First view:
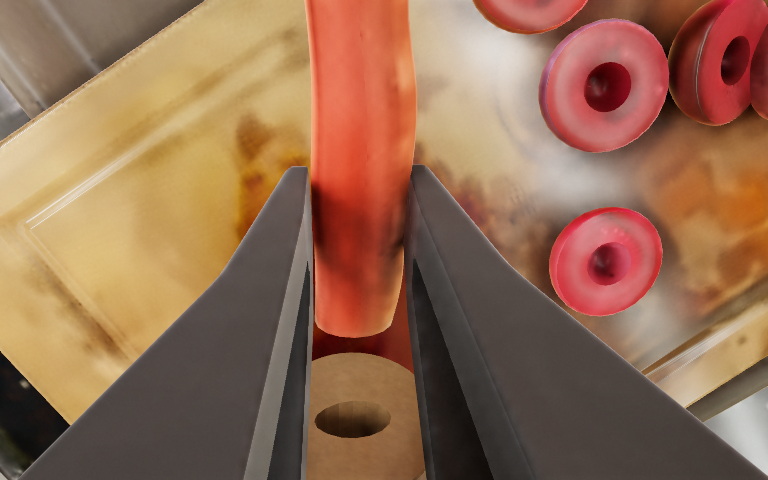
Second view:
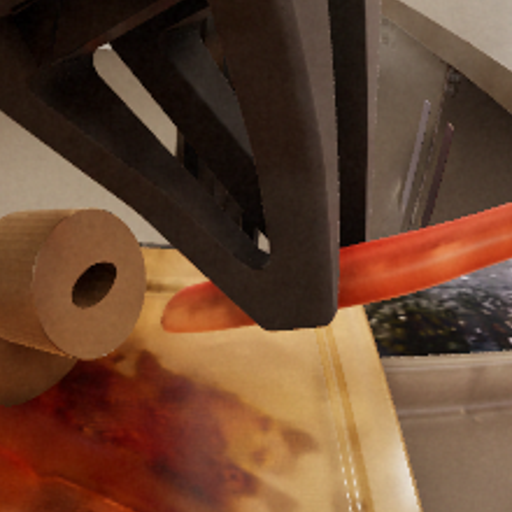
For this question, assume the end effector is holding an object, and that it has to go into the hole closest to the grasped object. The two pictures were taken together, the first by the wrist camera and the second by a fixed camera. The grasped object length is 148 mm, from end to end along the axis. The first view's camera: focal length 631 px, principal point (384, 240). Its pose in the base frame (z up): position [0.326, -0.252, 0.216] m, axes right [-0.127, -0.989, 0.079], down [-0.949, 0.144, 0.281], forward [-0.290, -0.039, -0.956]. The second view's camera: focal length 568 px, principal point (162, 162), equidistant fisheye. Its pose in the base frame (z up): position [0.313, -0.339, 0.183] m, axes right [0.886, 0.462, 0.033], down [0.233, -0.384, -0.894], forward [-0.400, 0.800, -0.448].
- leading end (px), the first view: (356, 323)
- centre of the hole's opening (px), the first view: (353, 418)
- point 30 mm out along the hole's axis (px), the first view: (356, 328)
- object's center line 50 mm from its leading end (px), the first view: (363, 150)
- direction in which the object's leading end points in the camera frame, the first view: [-0.05, 0.60, 0.79]
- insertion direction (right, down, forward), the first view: [-0.05, 0.77, 0.63]
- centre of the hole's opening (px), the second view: (95, 284)
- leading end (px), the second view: (177, 311)
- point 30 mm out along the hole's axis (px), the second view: (186, 292)
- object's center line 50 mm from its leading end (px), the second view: (374, 270)
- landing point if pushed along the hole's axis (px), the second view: (100, 302)
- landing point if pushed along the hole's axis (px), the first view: (354, 400)
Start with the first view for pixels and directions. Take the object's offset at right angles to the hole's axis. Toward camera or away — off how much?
5 mm away from the camera.
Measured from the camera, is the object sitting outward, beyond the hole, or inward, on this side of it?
Outward
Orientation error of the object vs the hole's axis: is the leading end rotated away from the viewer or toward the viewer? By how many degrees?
away, 13°
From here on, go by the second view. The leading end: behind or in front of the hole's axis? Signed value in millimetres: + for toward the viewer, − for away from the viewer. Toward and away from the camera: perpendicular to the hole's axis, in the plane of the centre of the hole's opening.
-3
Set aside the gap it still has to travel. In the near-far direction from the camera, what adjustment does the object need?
Move it nearer the camera.
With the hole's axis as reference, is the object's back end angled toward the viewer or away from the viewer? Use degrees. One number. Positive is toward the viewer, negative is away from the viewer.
7
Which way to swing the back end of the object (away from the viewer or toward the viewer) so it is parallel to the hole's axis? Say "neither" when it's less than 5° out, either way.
away
